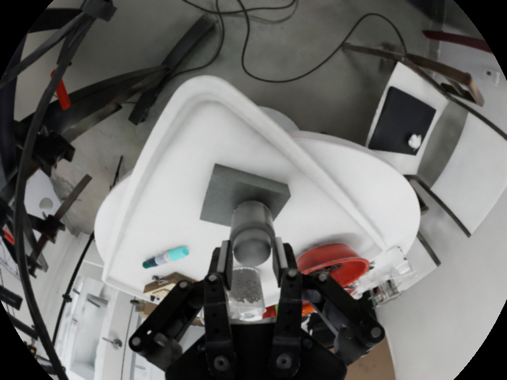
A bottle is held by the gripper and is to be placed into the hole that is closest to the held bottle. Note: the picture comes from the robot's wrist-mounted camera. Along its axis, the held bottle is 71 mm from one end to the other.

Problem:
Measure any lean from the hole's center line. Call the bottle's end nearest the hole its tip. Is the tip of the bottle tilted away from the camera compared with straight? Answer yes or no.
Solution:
yes

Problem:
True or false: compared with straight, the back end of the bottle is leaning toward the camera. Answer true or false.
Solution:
true

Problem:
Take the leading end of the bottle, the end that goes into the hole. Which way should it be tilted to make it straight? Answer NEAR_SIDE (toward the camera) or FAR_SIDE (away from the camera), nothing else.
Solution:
NEAR_SIDE

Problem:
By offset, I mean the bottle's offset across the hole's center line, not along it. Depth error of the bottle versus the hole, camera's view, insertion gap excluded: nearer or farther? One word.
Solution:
nearer
